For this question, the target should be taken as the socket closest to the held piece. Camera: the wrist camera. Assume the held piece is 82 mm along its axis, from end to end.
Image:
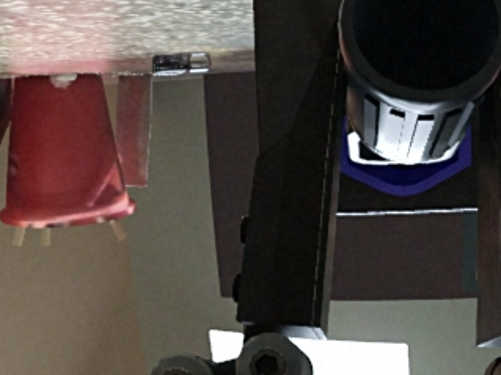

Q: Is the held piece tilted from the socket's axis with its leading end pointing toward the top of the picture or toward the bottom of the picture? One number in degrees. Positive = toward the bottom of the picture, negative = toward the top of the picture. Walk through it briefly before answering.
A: Leading end at [400, 146]
50 mm back along its center line: [412, 87]
If it were straight, that would be at [392, 172]
The difference has a component of 83.8 px toward the top of the picture
At about 4.94 px/mm, that's 83.8 / 4.94 = 17.0 mm
Its rear end leans asin(17.0 / 50) = 20° that way, so its leading end points toward the bottom of the picture
Final answer: 20
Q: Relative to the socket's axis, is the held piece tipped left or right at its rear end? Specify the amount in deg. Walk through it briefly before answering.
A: Leading end at [400, 146]
50 mm back along its center line: [412, 87]
If it were straight, that would be at [392, 172]
The difference has a component of 19.0 px right
At about 4.96 px/mm, that's 19.0 / 4.96 = 3.8 mm
Its rear end leans asin(3.8 / 50) = 4° that way, so its leading end points left
Final answer: right, 4°
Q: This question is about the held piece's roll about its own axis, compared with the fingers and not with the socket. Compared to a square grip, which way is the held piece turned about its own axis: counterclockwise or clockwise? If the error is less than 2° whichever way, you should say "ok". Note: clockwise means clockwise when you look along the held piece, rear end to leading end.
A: counterclockwise
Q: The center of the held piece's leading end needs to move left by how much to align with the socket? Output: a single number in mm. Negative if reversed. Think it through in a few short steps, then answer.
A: Leading end at [400, 146], socket at [402, 143]
Gap along the axis ≈ 4.8 mm
Pushed straight in, it lands at [400, 144]
Its miss has a component of 2.2 px left
Scale that way ≈ 3.47 px/mm
Offset = 2.2 / 3.47 = 0.6 mm
Final answer: -0.6
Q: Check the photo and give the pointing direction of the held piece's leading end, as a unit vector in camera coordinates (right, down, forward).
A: [0.01, 0.33, 0.94]
